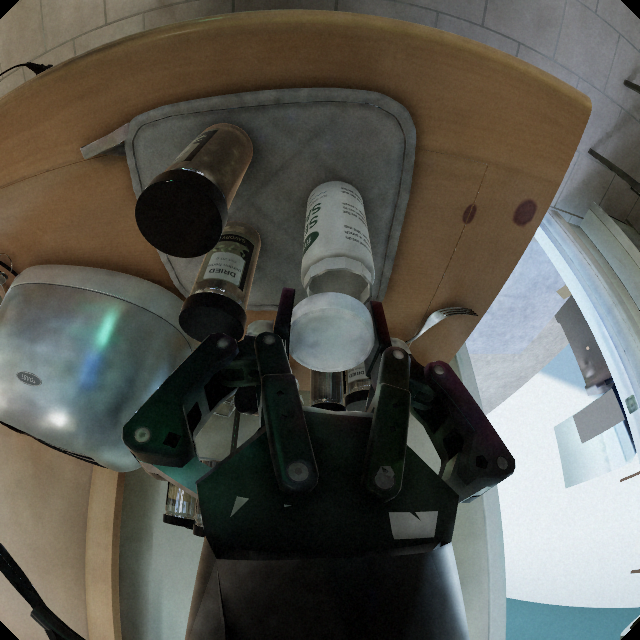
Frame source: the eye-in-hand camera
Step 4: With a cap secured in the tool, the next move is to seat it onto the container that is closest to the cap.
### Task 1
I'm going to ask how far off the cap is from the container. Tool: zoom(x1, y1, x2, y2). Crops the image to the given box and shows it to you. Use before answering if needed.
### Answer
zoom(250, 240, 420, 410)
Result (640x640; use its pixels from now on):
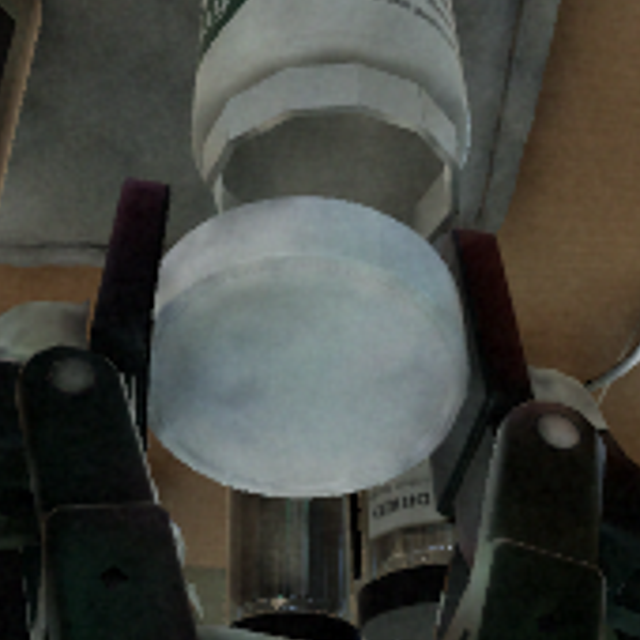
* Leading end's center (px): (302, 326)
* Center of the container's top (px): (332, 199)
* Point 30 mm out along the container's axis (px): (340, 382)
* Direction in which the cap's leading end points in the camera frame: [0.02, -0.64, 0.77]
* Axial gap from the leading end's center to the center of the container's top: 18 mm
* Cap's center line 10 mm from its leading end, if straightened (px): (303, 391)
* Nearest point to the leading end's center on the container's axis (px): (337, 305)
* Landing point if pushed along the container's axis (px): (300, 221)
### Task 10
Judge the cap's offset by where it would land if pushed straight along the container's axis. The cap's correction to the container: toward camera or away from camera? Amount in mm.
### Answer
Toward camera, 4 mm.
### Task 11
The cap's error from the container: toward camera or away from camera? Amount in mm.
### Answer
Away from camera, 4 mm.
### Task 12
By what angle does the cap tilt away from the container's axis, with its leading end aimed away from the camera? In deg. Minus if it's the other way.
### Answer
13
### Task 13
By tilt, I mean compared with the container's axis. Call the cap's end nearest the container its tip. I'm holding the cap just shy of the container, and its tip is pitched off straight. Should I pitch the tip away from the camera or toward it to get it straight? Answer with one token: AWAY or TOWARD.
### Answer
TOWARD
